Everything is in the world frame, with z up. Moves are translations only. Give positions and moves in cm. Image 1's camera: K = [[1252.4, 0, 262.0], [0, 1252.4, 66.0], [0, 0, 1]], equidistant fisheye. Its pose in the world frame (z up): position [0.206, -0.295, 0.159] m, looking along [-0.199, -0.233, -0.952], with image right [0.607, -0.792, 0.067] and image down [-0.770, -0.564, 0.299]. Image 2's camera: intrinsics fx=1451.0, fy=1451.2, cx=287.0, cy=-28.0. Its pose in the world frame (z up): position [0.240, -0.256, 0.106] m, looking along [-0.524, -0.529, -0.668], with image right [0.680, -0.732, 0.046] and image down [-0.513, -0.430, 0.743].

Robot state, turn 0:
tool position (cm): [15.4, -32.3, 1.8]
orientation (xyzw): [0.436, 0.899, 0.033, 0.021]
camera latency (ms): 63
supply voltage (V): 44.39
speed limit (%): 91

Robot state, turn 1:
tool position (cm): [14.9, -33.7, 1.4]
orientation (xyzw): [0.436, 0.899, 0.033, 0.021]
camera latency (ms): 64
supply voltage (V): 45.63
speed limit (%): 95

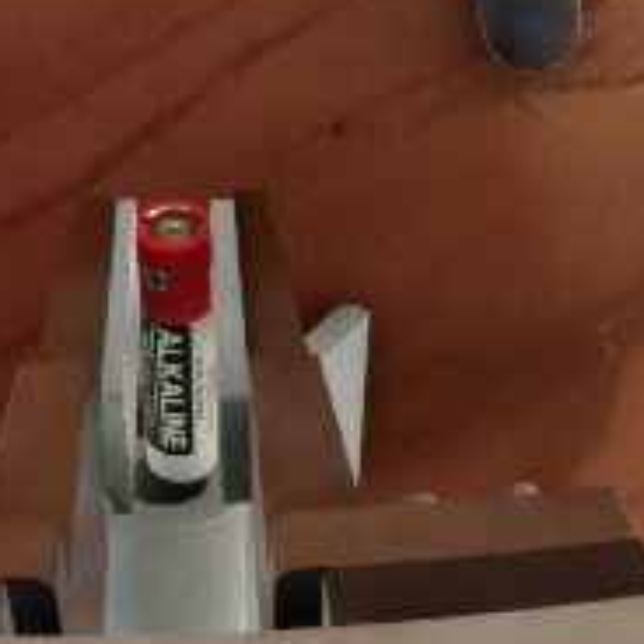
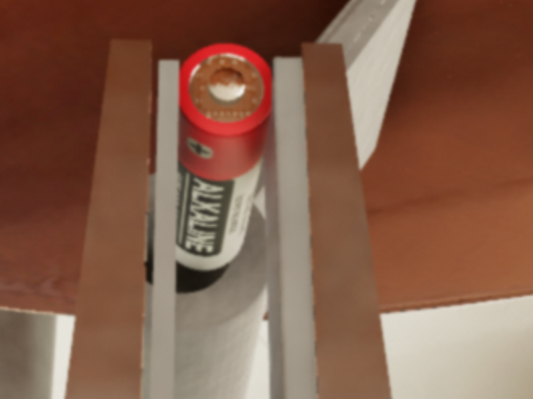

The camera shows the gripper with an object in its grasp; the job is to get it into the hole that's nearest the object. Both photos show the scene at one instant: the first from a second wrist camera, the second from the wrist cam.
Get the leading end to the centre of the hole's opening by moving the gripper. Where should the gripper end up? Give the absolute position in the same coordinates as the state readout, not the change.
[14.4, -33.7, 1.4]
